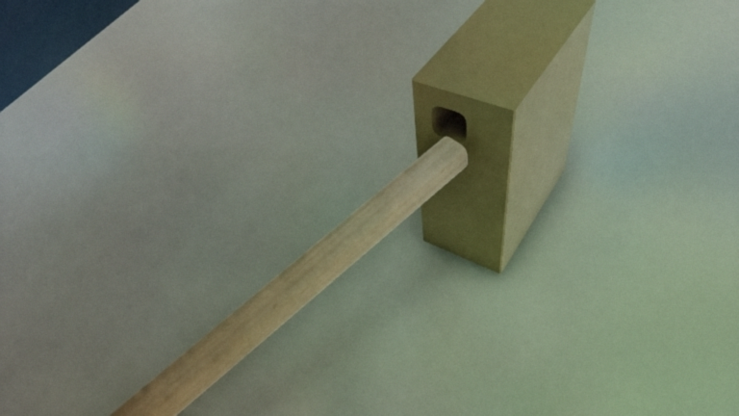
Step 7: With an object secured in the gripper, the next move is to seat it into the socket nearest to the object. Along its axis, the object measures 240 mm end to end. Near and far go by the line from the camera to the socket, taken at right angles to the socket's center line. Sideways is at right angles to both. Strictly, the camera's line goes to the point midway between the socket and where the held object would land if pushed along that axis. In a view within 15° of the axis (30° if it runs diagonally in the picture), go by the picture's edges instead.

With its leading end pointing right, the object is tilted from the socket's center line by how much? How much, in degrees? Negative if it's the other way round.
+11

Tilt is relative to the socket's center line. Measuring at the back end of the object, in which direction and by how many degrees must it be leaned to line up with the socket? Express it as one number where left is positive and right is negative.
-11°

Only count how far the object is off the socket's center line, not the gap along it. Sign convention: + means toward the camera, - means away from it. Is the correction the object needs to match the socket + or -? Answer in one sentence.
The correction is +.

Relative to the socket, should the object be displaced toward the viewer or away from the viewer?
Toward the viewer

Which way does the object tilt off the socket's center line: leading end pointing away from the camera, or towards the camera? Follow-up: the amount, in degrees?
13 deg towards

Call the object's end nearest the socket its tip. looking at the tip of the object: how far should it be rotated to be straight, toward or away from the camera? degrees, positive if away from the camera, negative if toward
+13°

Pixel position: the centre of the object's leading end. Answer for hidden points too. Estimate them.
[456, 150]

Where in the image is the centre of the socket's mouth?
[448, 124]

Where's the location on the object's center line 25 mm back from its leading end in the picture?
[381, 213]

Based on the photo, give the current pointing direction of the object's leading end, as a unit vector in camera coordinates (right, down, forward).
[0.74, -0.61, 0.28]

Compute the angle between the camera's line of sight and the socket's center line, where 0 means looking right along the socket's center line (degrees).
48

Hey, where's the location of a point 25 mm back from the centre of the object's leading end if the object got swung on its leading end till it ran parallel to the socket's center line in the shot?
[403, 219]

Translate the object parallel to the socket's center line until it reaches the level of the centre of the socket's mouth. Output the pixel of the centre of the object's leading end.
[463, 141]
